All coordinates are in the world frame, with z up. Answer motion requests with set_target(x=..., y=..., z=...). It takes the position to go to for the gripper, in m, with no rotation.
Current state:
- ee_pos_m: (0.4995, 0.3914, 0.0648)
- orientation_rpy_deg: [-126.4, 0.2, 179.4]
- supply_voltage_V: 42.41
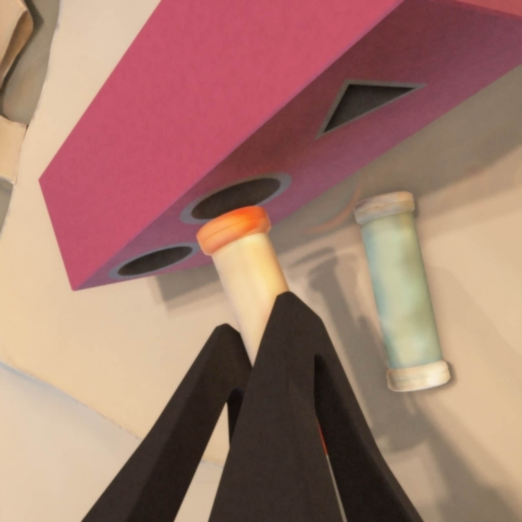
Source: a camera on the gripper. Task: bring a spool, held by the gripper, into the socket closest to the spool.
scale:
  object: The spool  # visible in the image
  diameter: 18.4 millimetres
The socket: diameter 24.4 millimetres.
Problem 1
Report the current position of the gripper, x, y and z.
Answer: (0.4995, 0.3914, 0.0648)
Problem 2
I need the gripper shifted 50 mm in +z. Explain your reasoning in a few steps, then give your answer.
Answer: Now at (0.4995, 0.3914, 0.0648)
Move by (0.0000, 0.0000, 0.0500)
x: 0.4995 + 0.0000 = 0.4995
y: 0.3914 + 0.0000 = 0.3914
z: 0.0648 + 0.0500 = 0.1148
Answer: set_target(x=0.4995, y=0.3914, z=0.1148)
